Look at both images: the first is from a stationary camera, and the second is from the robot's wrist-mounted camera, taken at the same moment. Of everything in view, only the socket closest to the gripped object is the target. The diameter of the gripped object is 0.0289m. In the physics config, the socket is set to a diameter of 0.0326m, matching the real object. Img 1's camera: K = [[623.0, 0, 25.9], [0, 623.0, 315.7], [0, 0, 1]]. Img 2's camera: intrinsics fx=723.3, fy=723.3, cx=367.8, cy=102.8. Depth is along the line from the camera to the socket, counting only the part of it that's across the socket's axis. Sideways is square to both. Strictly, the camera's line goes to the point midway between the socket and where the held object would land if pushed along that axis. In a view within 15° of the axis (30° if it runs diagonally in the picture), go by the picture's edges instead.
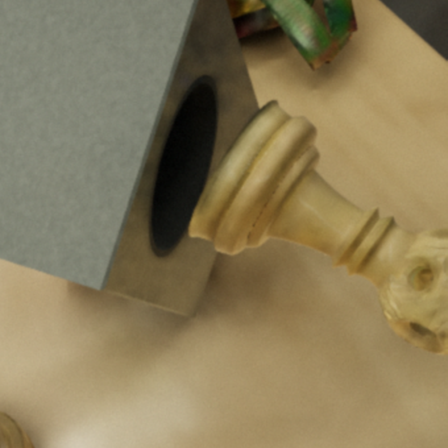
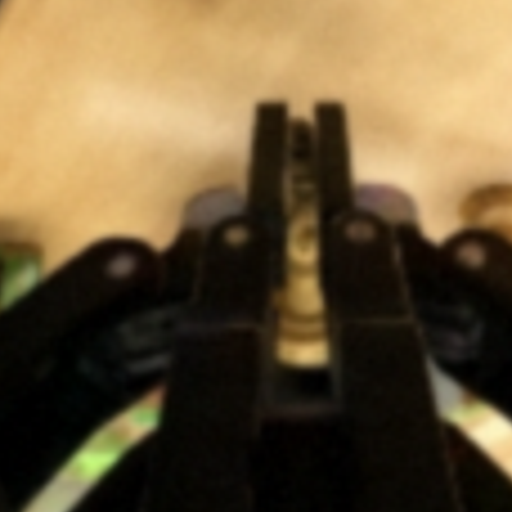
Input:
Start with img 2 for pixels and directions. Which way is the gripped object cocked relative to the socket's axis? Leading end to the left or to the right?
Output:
left
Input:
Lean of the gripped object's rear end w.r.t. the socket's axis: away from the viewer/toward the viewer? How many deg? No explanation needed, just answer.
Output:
7° away
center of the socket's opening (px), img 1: (185, 170)
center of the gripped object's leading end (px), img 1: (232, 171)
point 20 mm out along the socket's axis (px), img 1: (290, 192)
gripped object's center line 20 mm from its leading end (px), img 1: (328, 224)
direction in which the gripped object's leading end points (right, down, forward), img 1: [-0.76, -0.56, 0.34]
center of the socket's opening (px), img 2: (323, 337)
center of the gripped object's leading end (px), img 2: (309, 324)
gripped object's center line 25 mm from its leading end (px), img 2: (306, 259)
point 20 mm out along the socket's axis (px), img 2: (306, 302)
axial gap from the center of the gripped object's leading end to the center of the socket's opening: 8.7 mm
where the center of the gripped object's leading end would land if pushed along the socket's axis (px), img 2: (316, 339)
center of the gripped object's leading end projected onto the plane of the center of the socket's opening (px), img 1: (189, 163)
